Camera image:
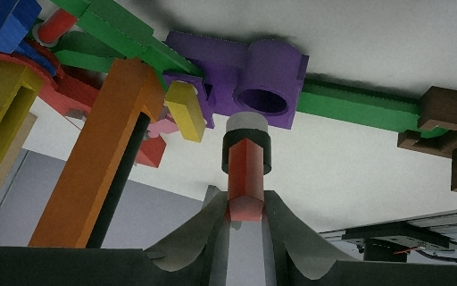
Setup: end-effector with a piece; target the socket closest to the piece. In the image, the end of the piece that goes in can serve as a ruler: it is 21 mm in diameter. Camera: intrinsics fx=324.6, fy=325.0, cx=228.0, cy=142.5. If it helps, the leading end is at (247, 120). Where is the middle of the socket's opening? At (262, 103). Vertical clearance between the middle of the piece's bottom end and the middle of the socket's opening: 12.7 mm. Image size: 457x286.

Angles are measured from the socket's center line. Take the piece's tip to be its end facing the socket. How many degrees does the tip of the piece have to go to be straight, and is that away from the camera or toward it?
5°, toward the camera
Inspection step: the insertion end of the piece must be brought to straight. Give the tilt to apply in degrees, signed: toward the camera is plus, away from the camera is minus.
5°
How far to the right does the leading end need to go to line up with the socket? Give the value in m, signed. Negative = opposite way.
0.006
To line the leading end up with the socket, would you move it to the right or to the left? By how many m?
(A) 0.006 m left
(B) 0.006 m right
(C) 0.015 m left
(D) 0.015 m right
B
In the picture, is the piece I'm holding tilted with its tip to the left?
Yes
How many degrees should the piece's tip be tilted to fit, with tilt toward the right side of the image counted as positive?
13°
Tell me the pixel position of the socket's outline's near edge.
(266, 91)
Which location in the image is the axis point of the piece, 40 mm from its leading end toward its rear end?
(246, 197)
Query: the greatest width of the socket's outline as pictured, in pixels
50 px
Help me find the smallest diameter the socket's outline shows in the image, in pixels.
24 px
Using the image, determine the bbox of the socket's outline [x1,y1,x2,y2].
[238, 89, 288, 115]
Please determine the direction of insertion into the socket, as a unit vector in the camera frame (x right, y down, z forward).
[0.27, -0.90, 0.33]
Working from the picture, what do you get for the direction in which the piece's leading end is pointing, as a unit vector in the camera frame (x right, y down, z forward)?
[0.04, -0.91, 0.42]
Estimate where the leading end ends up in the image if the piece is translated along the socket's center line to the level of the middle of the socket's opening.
(253, 99)
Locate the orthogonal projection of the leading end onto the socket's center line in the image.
(257, 125)
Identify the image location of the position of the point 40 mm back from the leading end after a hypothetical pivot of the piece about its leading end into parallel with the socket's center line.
(225, 196)
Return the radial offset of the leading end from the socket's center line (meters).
0.006 m
